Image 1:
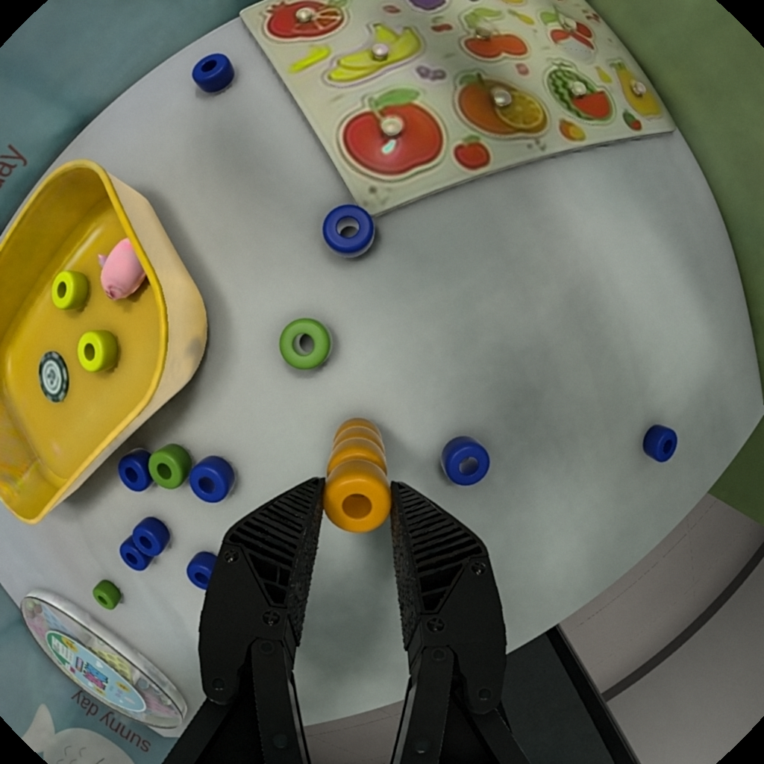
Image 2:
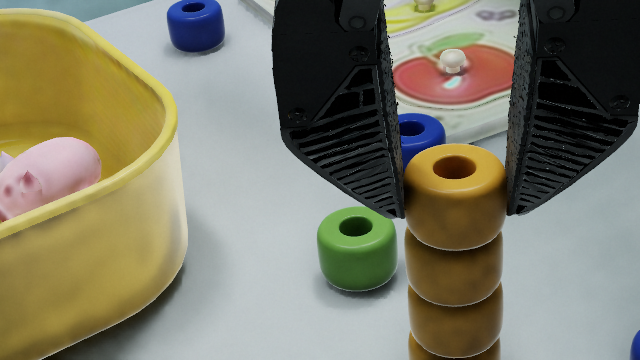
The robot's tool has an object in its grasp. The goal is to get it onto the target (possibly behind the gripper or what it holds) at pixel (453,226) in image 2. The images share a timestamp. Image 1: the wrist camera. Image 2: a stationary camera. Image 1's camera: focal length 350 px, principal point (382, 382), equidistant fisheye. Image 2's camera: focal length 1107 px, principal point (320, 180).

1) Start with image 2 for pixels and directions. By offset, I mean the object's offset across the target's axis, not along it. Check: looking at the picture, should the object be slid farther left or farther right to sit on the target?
Farther left

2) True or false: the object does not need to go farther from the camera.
False

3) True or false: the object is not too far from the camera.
True

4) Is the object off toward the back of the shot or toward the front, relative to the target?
Toward the front
